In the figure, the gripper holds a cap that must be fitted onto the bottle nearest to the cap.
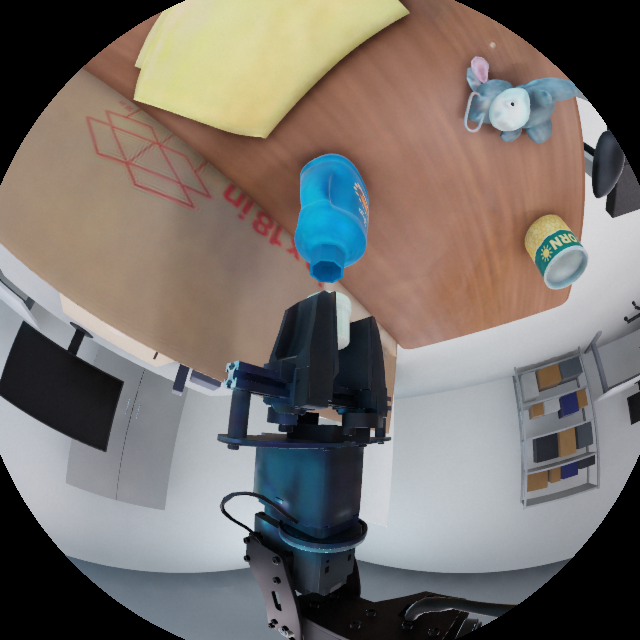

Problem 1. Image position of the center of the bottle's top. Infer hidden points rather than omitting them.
[326, 271]
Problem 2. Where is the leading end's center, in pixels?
[327, 304]
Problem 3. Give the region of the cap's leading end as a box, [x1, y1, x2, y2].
[303, 289, 350, 316]
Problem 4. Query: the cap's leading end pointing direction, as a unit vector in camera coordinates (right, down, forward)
[-0.02, -0.87, 0.49]
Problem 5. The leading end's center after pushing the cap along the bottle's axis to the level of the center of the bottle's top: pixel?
[329, 278]
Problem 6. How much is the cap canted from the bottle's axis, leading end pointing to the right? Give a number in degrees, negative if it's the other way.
-7
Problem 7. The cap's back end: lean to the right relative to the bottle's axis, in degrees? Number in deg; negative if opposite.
7
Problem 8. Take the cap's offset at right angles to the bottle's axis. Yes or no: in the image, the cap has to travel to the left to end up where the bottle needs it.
Yes
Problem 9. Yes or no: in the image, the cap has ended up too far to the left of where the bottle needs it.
No
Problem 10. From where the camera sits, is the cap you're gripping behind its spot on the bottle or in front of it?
Behind
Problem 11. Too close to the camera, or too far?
Too far.
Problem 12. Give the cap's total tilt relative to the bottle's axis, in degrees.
8
